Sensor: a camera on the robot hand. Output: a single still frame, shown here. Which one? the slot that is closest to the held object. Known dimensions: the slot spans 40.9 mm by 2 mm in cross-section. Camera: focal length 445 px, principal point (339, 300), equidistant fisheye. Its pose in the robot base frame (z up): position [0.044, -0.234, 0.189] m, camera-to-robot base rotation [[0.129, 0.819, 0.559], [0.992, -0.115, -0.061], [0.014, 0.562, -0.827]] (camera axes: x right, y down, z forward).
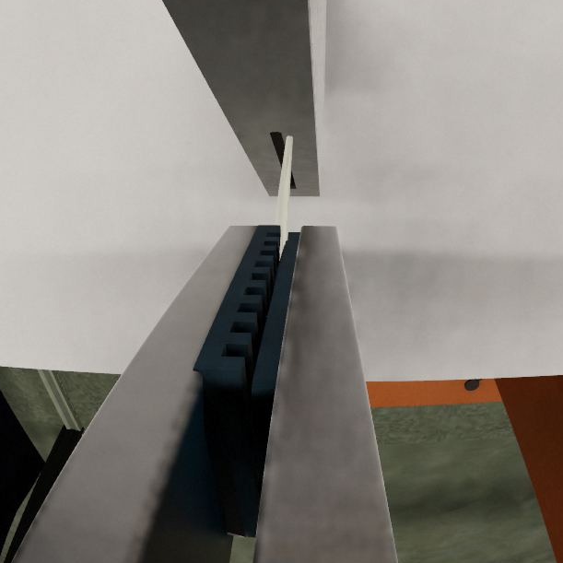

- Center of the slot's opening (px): (285, 166)
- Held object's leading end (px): (282, 183)
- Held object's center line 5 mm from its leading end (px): (280, 205)
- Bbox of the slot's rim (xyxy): [269, 131, 296, 188]
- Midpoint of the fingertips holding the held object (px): (282, 292)
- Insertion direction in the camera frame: [0.01, -1.00, 0.00]
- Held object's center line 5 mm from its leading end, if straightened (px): (281, 206)
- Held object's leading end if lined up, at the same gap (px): (284, 188)
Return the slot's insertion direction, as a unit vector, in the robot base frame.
[-0.82, 0.13, -0.56]
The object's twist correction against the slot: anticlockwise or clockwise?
The twist correction is anticlockwise.
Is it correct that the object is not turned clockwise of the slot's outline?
No
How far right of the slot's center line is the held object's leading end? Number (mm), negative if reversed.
-1
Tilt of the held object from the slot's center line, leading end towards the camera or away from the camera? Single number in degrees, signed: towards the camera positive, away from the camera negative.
-9
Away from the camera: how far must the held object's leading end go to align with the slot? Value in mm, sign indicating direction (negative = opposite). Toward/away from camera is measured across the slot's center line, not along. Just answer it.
4
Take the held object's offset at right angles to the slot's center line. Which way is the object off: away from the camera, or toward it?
toward
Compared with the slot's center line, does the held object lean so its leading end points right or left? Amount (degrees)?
Right, 1°
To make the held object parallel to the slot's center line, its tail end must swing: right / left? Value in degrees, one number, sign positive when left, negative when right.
-1
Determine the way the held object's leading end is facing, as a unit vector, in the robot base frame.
[-0.72, 0.12, -0.68]
